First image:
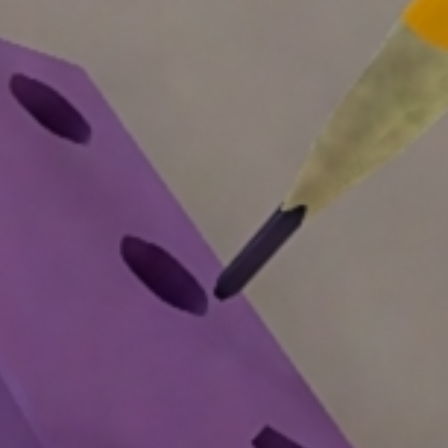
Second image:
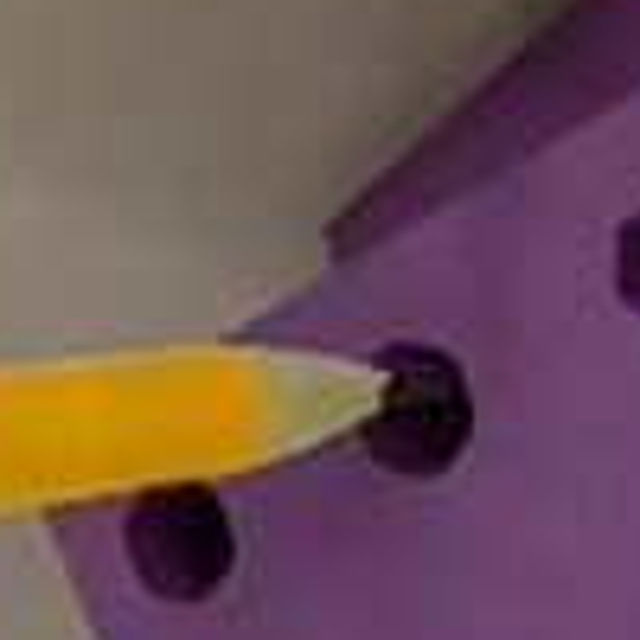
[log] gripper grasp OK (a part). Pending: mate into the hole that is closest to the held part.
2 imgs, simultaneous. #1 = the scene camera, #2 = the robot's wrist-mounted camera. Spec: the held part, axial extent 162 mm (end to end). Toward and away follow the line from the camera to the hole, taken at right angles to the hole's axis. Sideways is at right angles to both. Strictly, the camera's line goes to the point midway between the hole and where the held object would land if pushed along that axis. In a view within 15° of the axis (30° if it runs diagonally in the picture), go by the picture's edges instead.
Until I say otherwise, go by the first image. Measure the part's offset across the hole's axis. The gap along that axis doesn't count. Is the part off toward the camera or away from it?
toward
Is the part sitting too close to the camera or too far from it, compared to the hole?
Too close
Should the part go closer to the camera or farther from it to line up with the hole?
Farther
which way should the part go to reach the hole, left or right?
left
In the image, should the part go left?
Yes
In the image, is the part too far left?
No
